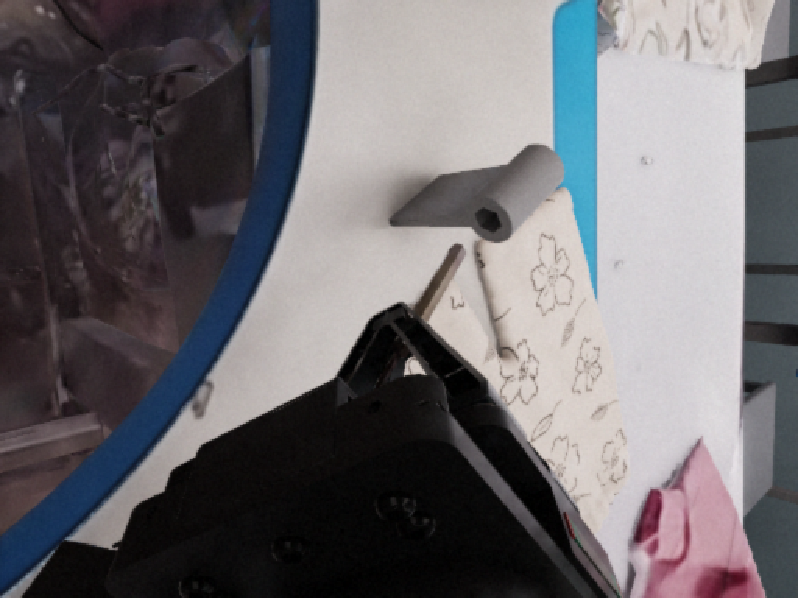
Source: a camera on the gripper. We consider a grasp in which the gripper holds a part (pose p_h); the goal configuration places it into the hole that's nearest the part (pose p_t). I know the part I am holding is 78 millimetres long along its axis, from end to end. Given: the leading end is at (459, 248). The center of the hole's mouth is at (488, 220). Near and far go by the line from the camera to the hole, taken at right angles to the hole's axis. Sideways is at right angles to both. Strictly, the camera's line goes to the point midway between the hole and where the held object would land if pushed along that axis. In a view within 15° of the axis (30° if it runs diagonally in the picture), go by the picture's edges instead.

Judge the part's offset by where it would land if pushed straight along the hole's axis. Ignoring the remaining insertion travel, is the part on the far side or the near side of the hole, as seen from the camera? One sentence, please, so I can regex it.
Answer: It is on the near side.

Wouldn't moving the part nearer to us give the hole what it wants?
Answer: No

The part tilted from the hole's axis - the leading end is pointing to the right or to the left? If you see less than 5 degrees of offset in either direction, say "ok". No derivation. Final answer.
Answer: left

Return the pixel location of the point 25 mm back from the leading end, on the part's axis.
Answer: (430, 298)

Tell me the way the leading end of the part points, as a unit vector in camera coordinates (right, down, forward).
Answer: [0.45, -0.73, 0.52]

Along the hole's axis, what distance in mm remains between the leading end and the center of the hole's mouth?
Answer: 21 mm

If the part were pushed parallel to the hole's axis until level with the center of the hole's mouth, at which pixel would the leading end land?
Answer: (489, 217)
